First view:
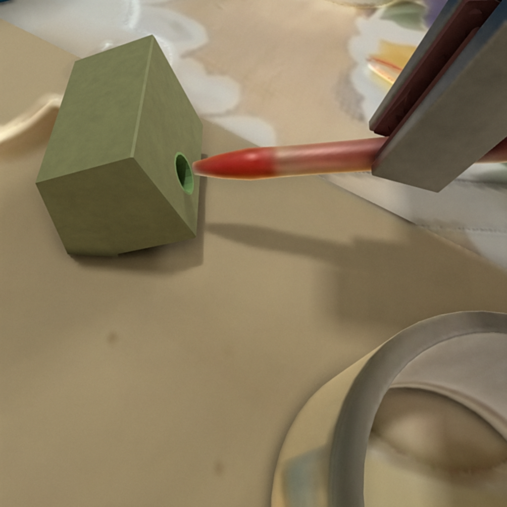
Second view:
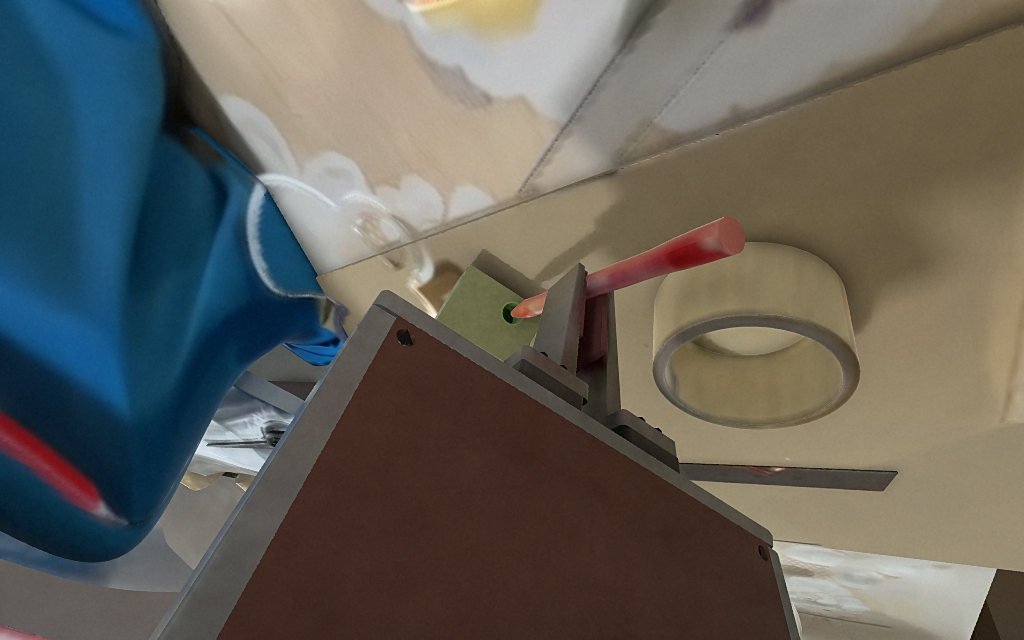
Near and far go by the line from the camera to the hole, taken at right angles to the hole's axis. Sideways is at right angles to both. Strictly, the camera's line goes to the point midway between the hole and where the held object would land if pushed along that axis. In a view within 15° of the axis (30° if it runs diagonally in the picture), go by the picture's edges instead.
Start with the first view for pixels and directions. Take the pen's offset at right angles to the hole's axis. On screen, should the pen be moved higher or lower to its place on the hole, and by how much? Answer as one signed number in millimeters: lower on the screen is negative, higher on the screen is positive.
-0.8 mm

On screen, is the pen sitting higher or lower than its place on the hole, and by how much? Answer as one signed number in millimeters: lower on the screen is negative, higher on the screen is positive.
+0.8 mm

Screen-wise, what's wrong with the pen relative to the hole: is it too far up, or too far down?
It's too far up on the screen.

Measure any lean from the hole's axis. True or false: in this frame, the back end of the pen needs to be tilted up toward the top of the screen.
True

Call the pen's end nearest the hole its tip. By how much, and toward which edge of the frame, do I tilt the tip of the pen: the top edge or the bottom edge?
9° toward the bottom edge
